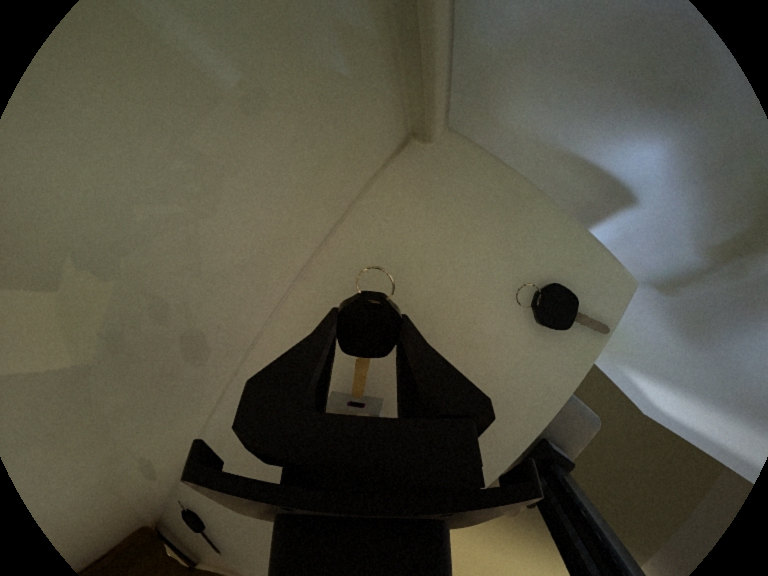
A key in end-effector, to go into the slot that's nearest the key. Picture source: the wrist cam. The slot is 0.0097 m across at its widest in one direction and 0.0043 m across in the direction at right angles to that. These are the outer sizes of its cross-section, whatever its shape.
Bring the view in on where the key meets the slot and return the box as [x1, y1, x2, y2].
[310, 330, 410, 430]
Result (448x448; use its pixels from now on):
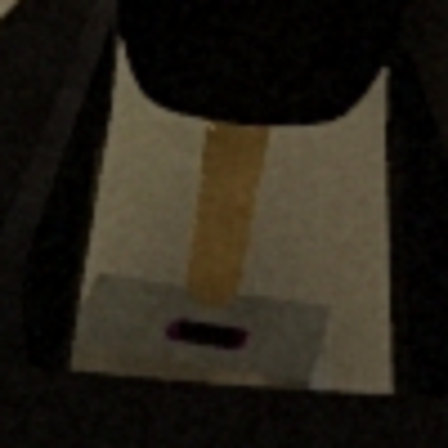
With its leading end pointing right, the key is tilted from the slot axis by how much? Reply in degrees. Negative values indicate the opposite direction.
-7
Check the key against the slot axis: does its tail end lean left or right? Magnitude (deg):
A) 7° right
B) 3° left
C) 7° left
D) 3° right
A
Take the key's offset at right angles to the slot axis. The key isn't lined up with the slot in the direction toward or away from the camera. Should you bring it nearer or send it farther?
Farther
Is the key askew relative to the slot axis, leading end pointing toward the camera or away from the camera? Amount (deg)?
Away, 12°
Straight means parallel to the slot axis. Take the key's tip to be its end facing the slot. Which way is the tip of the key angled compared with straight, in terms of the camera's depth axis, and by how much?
Away from the camera, 12°
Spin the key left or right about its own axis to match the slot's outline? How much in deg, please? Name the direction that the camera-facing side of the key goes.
Can't tell exactly from this view: somewhere between 26° left and 6° right. A closer look or another angle would help.
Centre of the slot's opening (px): (207, 334)
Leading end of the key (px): (209, 303)
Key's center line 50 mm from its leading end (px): (253, 35)
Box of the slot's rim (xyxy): [173, 322, 241, 346]
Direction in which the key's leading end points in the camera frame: [-0.16, 0.87, 0.46]
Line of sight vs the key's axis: 40°
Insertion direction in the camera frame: [-0.03, 0.96, 0.28]
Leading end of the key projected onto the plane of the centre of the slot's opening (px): (210, 344)
